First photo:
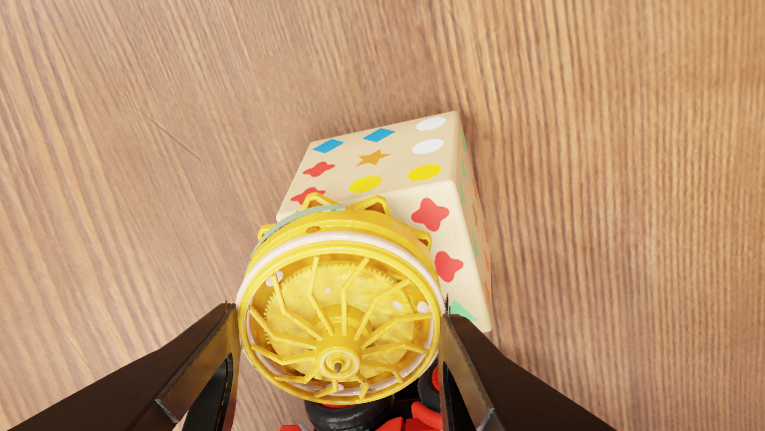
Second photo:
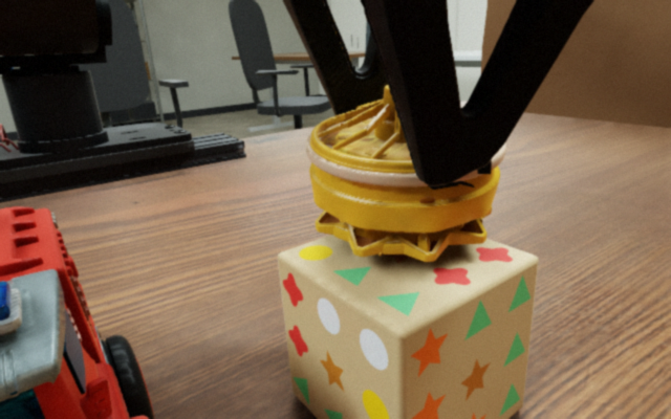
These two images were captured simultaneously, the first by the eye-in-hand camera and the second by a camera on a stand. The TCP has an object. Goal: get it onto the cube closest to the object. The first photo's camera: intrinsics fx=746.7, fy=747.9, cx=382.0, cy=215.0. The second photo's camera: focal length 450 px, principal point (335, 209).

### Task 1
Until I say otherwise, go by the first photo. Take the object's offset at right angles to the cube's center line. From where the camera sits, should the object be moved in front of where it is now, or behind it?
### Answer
behind

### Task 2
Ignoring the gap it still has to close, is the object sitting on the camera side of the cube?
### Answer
Yes

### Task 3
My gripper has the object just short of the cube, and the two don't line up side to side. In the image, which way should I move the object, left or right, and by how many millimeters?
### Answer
Right, 11.6 mm

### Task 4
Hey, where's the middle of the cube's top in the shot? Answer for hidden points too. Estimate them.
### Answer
(387, 277)

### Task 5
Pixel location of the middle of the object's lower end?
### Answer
(344, 270)

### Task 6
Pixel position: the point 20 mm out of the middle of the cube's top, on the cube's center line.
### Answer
(379, 321)

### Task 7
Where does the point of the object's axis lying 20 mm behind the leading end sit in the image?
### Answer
(341, 318)

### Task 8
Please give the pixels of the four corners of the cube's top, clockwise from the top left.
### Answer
(273, 217), (454, 180), (494, 333), (329, 359)

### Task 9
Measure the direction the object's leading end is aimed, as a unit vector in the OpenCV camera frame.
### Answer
[-0.01, -0.51, 0.86]

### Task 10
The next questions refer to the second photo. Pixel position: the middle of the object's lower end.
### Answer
(400, 214)

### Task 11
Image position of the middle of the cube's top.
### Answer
(403, 252)

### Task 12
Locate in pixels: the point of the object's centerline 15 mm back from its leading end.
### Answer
(402, 165)

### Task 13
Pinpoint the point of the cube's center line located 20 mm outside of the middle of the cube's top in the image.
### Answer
(403, 180)

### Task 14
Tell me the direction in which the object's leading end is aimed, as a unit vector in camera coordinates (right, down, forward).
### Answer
[0.03, 0.89, 0.45]

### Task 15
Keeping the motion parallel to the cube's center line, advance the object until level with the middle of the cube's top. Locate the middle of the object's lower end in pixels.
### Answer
(400, 234)

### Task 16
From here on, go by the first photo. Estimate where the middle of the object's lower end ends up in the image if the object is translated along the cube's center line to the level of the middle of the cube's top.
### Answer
(347, 258)
